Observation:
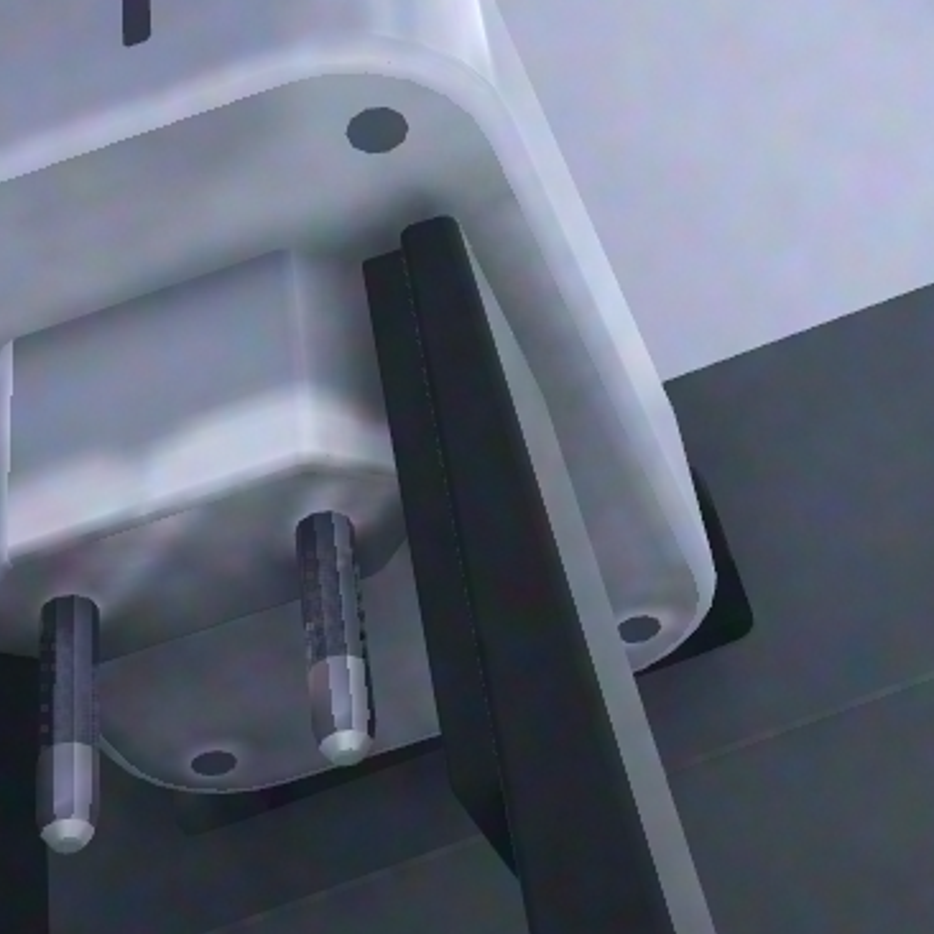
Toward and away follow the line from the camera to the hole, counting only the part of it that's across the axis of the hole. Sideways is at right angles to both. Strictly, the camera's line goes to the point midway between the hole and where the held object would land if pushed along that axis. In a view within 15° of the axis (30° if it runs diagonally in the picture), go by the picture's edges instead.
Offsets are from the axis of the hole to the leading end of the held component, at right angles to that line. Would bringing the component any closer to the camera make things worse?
Yes

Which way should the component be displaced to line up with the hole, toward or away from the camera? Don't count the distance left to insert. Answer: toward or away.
away

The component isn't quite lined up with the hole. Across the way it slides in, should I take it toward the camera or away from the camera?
away

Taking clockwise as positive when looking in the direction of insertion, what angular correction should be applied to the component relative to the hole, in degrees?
-4°

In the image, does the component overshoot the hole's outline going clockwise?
Yes.

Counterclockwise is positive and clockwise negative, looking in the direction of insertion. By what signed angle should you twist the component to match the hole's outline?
+4°
